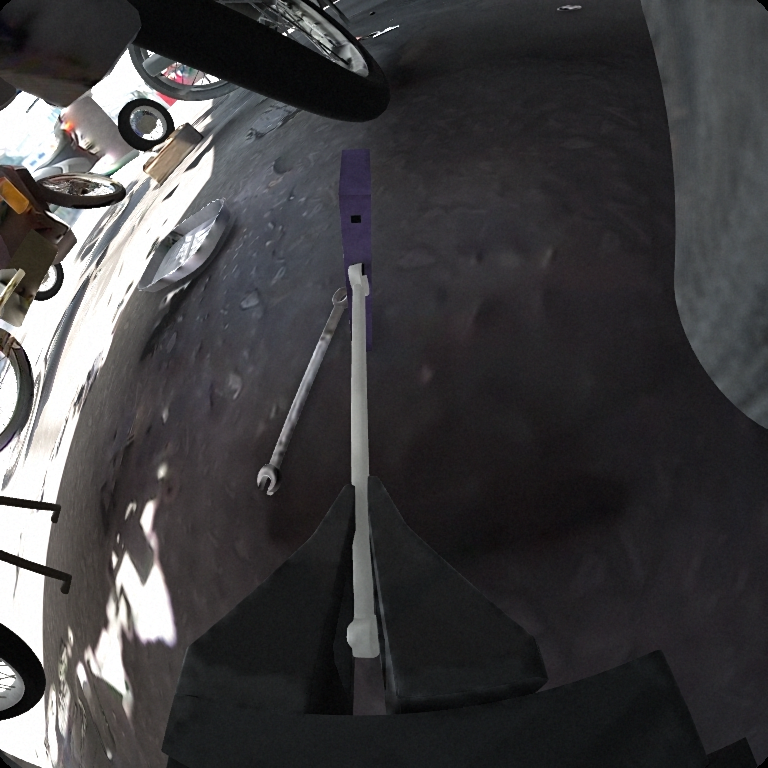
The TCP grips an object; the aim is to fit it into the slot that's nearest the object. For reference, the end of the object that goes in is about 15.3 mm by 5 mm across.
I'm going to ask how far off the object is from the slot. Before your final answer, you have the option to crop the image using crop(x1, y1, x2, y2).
crop(280, 210, 460, 390)
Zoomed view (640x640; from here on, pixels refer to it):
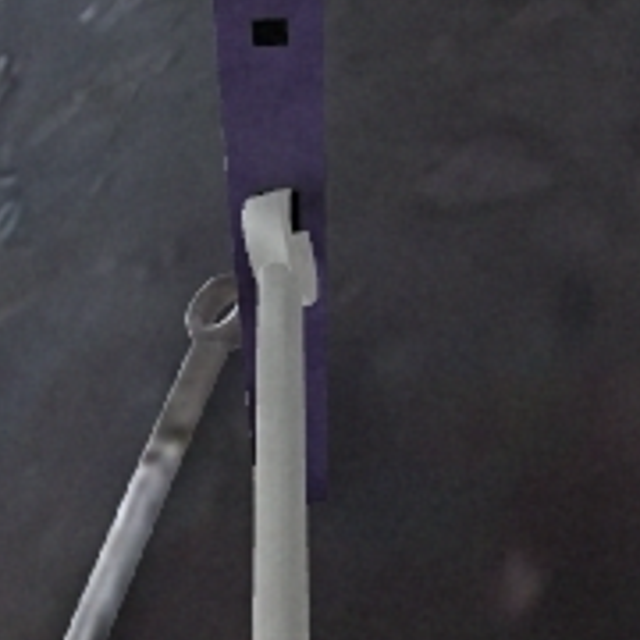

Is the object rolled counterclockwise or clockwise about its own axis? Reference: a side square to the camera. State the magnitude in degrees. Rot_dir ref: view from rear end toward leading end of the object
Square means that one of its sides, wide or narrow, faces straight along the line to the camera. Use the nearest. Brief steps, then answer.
Across its leading end, its midline runs from (263, 219) to (299, 209)
Square to the camera, that would run from (262, 214) to (300, 214)
So it's rolled about 20° counterclockwise
Final answer: Counterclockwise, 20 deg

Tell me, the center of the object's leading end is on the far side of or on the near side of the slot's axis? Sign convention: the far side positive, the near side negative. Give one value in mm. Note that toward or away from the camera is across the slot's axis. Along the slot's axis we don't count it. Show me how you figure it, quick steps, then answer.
Leading end at (281, 214), slot at (278, 232)
Gap along the axis ≈ 1.0 mm
Pushed straight in, it lands at (281, 209)
Its miss has a component of 23.0 px to the near side
Scale that way ≈ 5.08 px/mm
Offset = 23.0 / 5.08 = 4.5 mm
Final answer: -4.5

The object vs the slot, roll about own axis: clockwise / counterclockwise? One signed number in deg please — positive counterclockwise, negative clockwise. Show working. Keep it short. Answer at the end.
Across its leading end, its midline runs from (263, 219) to (299, 209)
Matched to the slot, that would run from (262, 215) to (300, 214)
So it's rolled about 18° counterclockwise
Final answer: 18

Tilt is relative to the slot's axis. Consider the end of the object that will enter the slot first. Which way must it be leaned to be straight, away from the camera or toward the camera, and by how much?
Toward the camera, 8°

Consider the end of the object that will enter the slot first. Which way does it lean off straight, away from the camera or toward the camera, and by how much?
Away from the camera, 8°

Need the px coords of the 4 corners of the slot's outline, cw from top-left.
(254, 191), (298, 190), (300, 269), (260, 271)

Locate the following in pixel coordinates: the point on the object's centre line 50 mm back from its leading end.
(281, 505)

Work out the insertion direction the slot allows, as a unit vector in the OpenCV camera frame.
[-0.05, -0.90, 0.44]

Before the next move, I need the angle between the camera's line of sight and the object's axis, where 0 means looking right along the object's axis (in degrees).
38 deg

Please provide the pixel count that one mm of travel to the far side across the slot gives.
5.0

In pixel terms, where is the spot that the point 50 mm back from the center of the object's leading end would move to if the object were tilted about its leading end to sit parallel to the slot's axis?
(285, 542)

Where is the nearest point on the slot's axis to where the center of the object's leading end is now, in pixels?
(278, 237)
